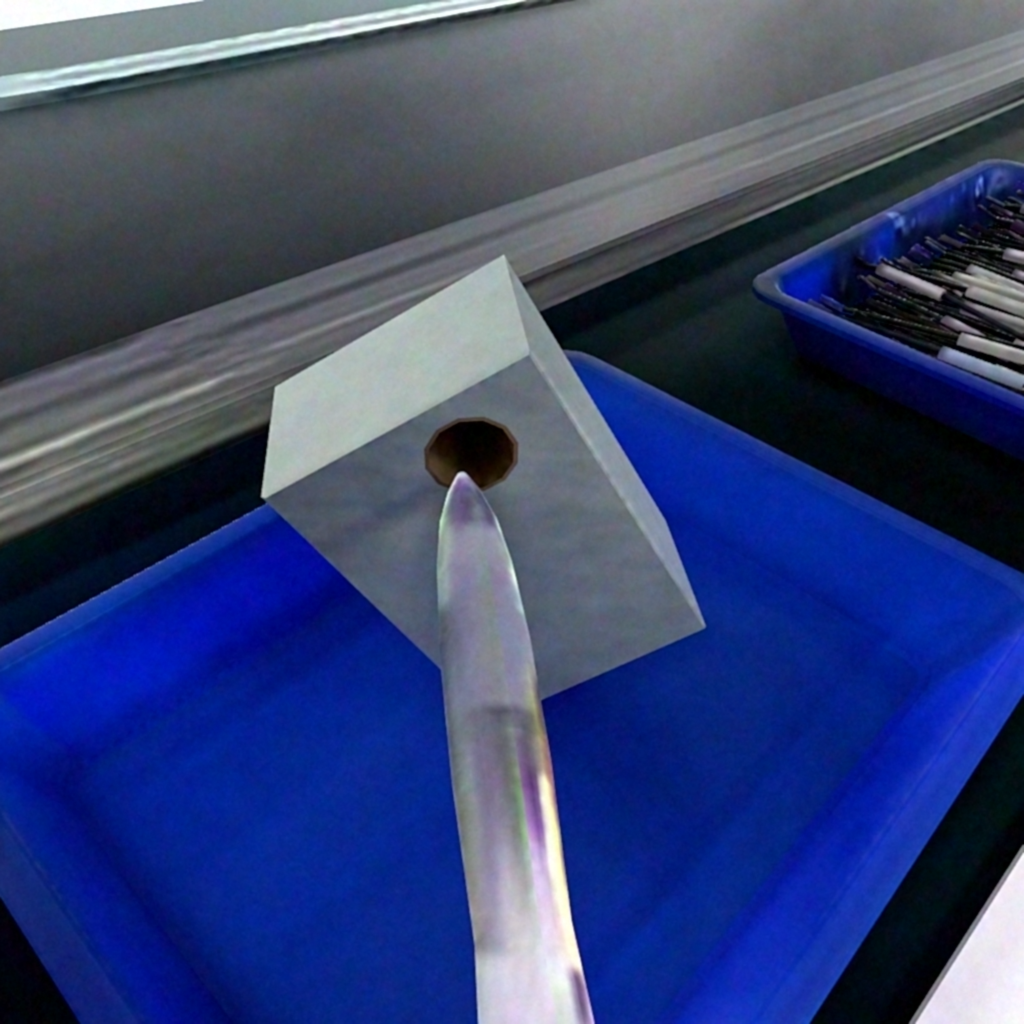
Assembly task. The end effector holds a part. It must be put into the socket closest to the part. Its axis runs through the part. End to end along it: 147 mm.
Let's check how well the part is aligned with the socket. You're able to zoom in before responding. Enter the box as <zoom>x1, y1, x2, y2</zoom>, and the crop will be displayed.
<zoom>250, 350, 610, 710</zoom>
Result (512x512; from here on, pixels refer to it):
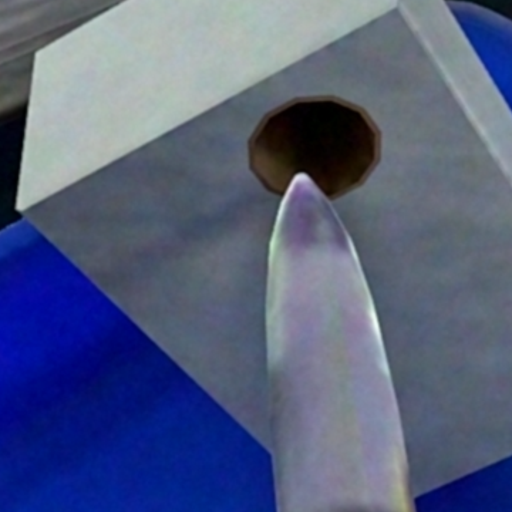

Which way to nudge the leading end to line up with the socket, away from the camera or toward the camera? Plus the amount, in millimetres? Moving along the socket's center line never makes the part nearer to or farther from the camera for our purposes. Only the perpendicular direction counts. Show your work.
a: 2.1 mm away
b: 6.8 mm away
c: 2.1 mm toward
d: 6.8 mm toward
Leading end at [301, 179], socket at [315, 150]
Gap along the axis ≈ 3.1 mm
Pushed straight in, it lands at [299, 165]
Its miss has a component of 12.3 px away from the camera
Scale that way ≈ 5.76 px/mm
Offset = 12.3 / 5.76 = 2.1 mm
Answer: c

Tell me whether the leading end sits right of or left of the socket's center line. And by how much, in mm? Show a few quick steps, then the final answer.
Leading end at [301, 179], socket at [315, 150]
Gap along the axis ≈ 3.1 mm
Pushed straight in, it lands at [299, 165]
Its miss has a component of 17.7 px left
Scale that way ≈ 7.33 px/mm
Offset = 17.7 / 7.33 = 2.4 mm
Answer: left, 2.4 mm

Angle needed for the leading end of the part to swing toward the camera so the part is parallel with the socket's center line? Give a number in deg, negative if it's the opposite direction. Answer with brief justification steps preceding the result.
If it were straight, the part would be seen about 39° from end-on
It's seen about 38° from end-on
Its back end leans 39 - 38 = 1° toward the camera, so its leading end points away from the camera
Answer: 1
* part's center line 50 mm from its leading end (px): [340, 468]
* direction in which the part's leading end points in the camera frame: [-0.12, -0.64, 0.76]
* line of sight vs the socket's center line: 38 degrees
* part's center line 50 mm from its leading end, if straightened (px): [341, 474]
